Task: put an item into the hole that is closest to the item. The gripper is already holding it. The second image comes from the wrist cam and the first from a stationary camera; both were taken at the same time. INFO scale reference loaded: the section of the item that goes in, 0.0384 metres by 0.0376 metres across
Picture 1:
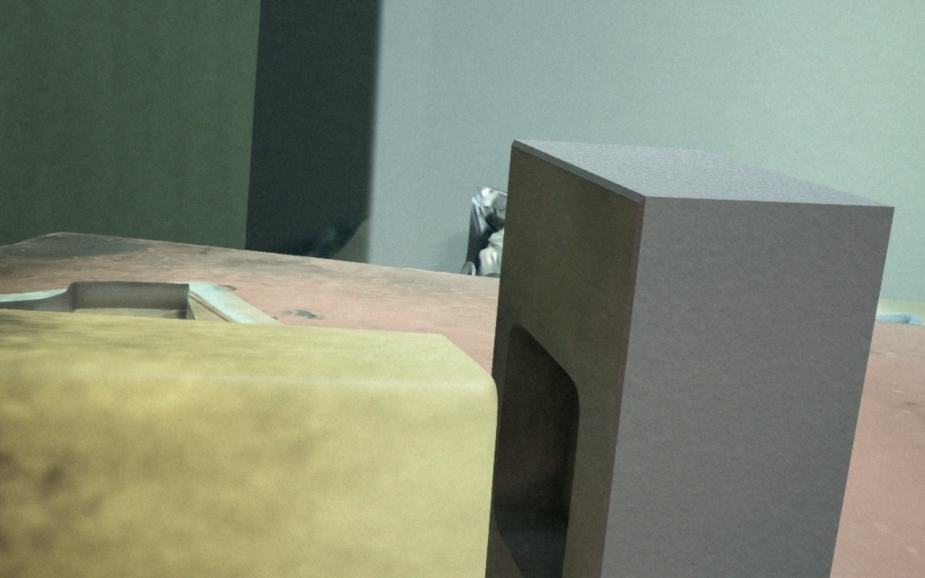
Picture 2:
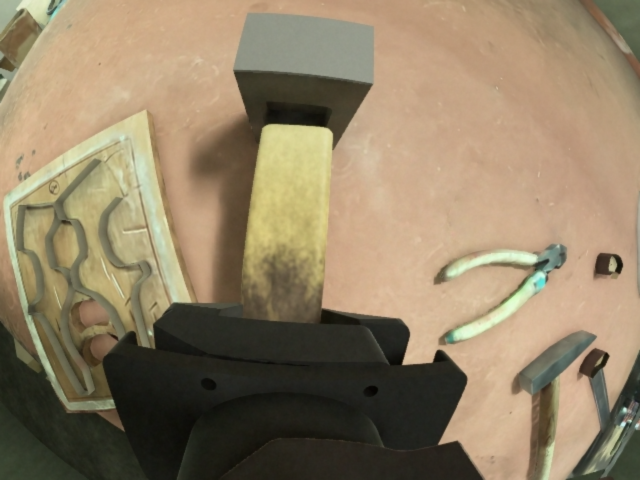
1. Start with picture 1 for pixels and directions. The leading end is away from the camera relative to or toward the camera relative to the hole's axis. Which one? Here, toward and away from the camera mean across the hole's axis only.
toward
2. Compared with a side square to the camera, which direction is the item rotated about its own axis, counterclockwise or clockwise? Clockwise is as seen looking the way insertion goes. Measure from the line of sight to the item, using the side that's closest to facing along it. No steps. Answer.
clockwise
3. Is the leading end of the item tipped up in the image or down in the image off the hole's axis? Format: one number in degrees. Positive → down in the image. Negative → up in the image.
1.4
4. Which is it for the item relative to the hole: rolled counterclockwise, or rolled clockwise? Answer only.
counterclockwise
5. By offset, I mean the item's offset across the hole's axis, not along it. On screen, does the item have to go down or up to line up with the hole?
Up
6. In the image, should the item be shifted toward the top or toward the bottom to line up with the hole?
Toward the top
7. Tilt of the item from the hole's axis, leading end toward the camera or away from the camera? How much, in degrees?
toward, 0.2°
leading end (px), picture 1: (466, 469)
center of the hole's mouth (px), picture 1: (531, 462)
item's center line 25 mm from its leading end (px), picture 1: (304, 468)
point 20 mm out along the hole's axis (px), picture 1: (409, 465)
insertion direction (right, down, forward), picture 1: [0.97, 0.02, 0.24]
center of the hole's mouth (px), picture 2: (295, 117)
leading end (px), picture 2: (299, 136)
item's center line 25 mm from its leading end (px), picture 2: (294, 179)
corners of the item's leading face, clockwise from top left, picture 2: (262, 122), (332, 126), (330, 149), (273, 145)
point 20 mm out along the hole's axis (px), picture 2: (292, 150)
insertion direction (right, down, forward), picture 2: [0.08, -1.00, -0.02]
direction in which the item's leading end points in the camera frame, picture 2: [0.09, -1.00, 0.00]
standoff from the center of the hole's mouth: 12 mm
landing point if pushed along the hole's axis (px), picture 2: (301, 117)
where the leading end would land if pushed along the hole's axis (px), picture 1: (537, 467)
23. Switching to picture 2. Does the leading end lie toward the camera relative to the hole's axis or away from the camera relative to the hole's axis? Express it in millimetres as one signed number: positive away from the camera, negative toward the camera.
-1
